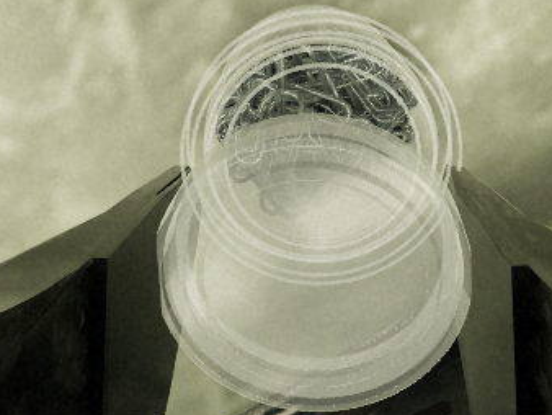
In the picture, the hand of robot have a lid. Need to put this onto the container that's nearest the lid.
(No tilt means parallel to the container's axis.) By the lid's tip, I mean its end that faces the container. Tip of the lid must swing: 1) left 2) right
1

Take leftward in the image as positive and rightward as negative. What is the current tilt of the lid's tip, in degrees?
-6°

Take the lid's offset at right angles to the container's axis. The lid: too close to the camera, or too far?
Too far
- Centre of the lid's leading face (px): [314, 252]
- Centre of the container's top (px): [323, 161]
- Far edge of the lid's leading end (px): [331, 372]
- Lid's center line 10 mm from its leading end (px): [311, 279]
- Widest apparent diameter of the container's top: 233 px
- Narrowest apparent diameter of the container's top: 216 px
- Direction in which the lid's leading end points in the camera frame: [0.04, -0.34, 0.94]
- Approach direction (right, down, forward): [-0.06, -0.31, 0.95]
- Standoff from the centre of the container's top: 1.1 cm
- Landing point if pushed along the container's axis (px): [312, 227]
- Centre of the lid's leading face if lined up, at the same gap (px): [326, 182]
